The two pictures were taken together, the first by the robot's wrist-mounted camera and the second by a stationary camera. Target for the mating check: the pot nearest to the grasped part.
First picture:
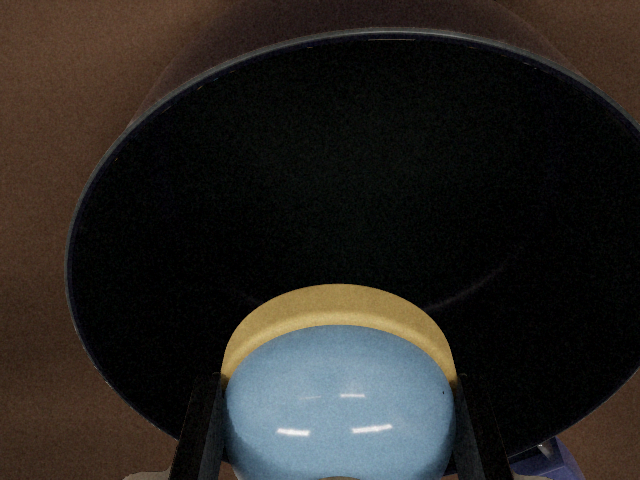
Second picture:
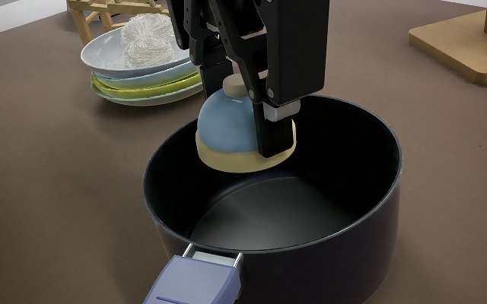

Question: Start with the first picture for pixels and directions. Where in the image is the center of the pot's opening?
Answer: (369, 329)
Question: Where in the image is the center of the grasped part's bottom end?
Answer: (337, 372)
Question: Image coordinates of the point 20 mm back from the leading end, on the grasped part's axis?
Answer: (338, 430)
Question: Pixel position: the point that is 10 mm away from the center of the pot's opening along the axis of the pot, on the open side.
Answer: (371, 356)
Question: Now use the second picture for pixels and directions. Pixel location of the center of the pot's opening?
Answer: (267, 155)
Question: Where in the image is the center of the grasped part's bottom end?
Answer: (246, 145)
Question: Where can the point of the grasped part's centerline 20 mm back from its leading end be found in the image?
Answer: (243, 118)
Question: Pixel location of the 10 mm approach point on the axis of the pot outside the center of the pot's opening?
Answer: (265, 143)
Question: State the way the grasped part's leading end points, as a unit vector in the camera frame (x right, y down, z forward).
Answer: [0.10, 0.85, 0.52]
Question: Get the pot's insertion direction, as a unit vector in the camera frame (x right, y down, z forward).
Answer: [0.17, 0.81, 0.56]
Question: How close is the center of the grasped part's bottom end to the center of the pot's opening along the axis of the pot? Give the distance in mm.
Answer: 8.3 mm
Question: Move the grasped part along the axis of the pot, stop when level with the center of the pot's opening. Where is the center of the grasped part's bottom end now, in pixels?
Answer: (248, 155)
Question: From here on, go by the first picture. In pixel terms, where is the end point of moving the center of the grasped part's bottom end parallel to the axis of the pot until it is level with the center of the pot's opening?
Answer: (336, 350)
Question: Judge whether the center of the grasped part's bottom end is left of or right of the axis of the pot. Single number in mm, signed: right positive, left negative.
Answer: -9.9
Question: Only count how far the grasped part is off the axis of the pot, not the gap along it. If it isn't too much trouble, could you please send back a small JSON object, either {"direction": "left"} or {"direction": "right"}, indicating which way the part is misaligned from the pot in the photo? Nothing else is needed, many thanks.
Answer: {"direction": "left"}
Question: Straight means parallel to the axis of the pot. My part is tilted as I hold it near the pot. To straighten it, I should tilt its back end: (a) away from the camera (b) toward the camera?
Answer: a
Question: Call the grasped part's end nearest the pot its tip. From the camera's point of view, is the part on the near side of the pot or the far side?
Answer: The far side.
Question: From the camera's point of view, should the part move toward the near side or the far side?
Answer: Toward the near side.
